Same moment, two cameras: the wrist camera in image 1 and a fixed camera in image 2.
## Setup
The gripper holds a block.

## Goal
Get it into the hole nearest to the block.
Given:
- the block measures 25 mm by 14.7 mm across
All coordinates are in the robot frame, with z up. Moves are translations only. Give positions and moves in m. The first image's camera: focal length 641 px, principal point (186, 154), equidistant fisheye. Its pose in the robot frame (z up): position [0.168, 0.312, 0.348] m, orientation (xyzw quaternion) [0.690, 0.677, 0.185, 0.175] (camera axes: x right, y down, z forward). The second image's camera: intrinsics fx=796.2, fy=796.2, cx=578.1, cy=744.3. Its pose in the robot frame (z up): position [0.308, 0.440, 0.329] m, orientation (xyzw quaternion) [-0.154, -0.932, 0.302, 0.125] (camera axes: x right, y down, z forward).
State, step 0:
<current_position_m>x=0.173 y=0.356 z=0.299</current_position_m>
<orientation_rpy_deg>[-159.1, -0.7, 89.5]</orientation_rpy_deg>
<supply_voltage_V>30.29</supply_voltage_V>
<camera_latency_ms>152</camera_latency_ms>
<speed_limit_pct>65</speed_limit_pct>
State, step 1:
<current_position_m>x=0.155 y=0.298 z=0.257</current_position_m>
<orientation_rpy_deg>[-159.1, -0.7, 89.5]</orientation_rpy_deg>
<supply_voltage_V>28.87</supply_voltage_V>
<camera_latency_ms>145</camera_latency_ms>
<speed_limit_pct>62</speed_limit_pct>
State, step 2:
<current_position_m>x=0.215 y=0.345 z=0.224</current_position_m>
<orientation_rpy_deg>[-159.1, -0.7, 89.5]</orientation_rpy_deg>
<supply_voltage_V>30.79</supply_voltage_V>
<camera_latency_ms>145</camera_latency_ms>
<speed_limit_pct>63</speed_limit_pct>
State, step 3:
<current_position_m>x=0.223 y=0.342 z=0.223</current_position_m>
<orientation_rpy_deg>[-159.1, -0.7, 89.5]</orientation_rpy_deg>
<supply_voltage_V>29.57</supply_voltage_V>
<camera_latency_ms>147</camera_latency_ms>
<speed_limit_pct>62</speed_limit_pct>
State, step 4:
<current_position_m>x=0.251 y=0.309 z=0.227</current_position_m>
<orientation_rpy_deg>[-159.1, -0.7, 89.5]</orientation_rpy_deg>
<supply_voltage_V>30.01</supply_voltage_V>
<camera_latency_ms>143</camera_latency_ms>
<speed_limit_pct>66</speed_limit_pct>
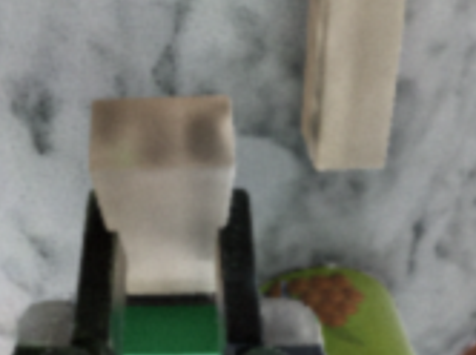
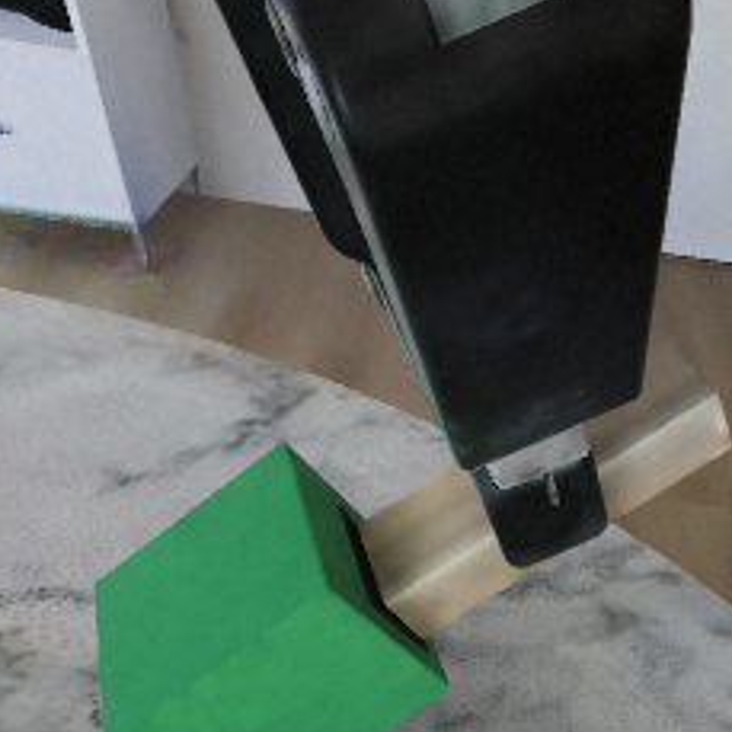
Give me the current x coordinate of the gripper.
0.251
